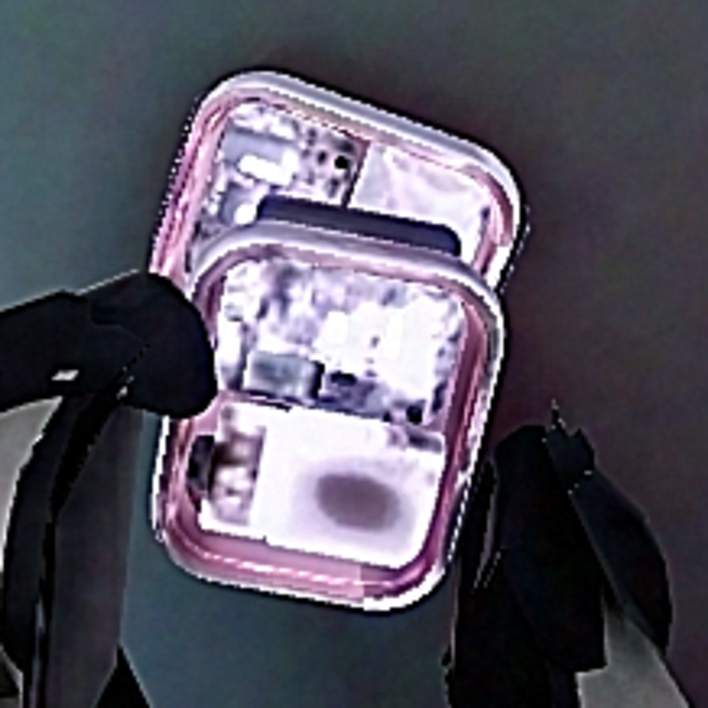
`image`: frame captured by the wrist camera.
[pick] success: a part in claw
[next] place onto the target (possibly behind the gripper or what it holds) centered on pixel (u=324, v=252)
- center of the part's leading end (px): (323, 385)
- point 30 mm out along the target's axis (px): (280, 348)
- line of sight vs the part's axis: 27°
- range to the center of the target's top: 12.0 cm
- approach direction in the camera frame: [0.16, -0.20, 0.97]
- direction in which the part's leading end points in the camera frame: [0.02, -0.21, 0.98]
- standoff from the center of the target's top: 4.0 mm
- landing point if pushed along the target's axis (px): (327, 371)
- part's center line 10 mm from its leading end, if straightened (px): (311, 423)
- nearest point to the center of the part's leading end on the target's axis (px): (320, 262)
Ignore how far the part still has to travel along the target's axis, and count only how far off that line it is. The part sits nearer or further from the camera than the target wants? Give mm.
Further, 15.8 mm.
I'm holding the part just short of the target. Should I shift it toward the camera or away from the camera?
I should shift it toward the camera.
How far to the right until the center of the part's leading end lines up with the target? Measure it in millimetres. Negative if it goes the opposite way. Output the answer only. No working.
-6.0
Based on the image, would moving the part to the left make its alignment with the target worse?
No
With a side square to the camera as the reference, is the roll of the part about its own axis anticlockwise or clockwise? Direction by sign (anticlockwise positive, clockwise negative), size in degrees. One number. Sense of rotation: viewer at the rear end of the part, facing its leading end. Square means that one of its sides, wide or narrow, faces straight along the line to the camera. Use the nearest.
-10
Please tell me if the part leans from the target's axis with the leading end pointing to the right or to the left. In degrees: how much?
8° left
